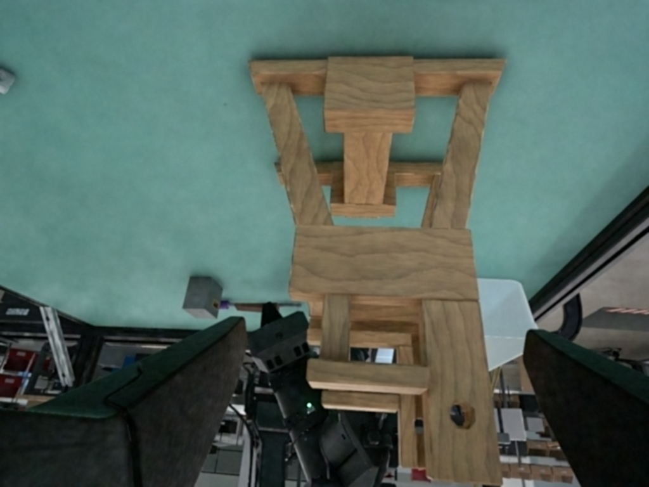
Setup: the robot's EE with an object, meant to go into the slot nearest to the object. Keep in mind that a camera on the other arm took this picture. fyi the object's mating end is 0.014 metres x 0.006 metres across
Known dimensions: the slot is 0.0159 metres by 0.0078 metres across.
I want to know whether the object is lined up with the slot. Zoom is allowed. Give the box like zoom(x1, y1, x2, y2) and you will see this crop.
zoom(180, 260, 280, 360)
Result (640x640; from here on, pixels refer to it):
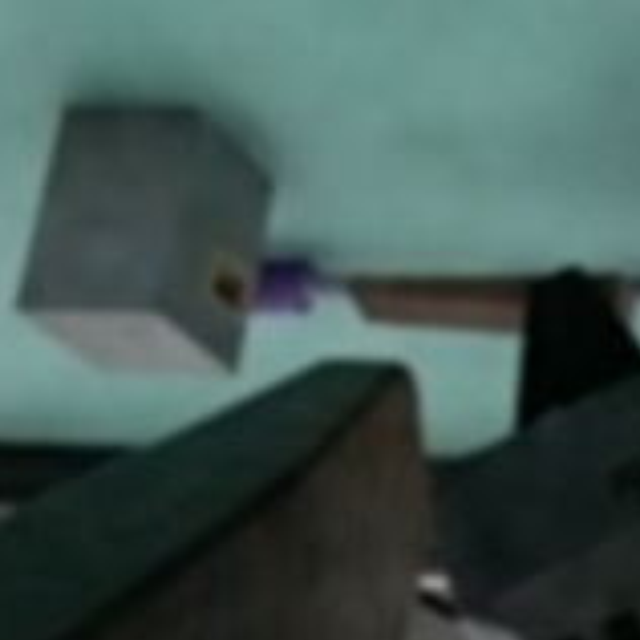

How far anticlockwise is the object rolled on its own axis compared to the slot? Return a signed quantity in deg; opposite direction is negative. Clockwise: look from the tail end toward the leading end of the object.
-9

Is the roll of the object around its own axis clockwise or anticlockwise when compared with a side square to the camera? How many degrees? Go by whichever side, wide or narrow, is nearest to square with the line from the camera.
26° clockwise

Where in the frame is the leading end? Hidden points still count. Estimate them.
[356, 300]

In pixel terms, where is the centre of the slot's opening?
[229, 286]

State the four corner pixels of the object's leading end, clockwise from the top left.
[348, 275], [367, 308], [364, 325], [344, 292]

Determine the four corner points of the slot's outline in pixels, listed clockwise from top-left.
[218, 254], [247, 280], [239, 318], [210, 292]

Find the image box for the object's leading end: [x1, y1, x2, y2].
[344, 275, 367, 325]

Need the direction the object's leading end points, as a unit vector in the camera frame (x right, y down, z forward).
[-0.99, -0.01, 0.12]

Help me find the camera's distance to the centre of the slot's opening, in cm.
50.7 cm

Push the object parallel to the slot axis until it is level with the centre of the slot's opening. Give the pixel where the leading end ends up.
[222, 297]

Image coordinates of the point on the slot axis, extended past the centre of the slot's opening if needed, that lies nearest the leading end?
[361, 290]
